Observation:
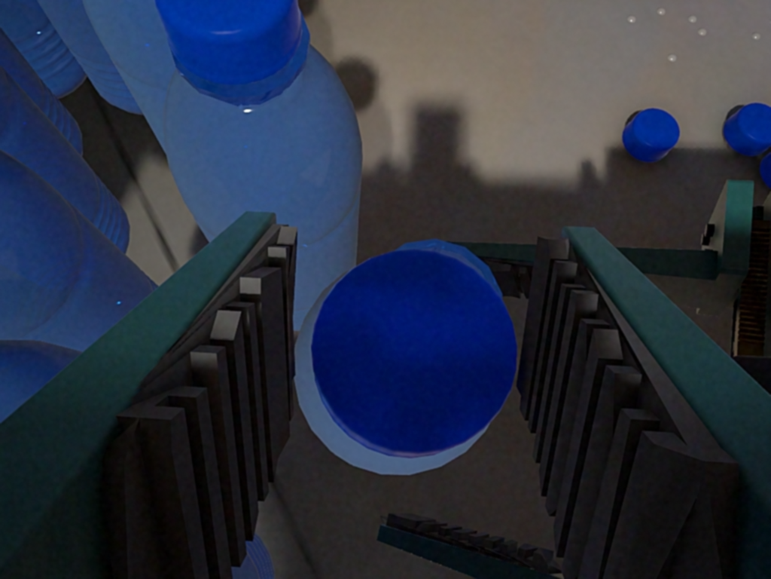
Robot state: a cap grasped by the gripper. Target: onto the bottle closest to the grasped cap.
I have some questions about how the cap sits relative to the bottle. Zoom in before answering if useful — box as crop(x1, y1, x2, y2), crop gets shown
crop(160, 120, 580, 540)
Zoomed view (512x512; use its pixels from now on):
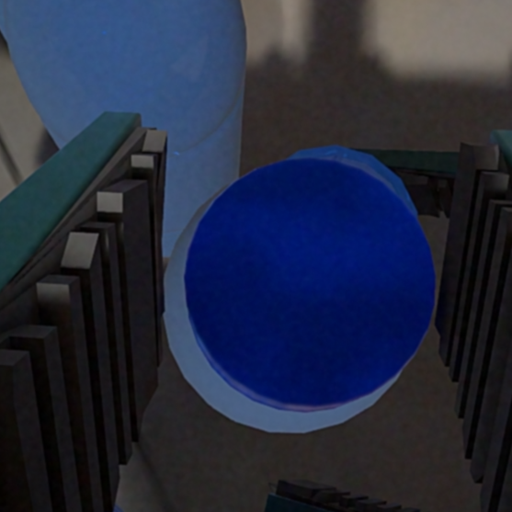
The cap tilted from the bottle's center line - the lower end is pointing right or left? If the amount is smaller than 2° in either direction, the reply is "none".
none
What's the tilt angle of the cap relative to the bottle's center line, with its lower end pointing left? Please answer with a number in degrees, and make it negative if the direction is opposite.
-1
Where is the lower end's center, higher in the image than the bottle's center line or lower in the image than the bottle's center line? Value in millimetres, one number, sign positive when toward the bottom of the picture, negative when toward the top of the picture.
10.7
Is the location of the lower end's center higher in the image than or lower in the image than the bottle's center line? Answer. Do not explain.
Lower
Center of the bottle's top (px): x=335, y=225
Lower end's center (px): x=301, y=293
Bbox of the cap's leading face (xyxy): [188, 186, 414, 411]
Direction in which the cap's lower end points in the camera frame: [-0.05, 0.29, 0.96]
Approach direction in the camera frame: [-0.07, 0.29, 0.96]
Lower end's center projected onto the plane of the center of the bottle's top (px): x=297, y=300
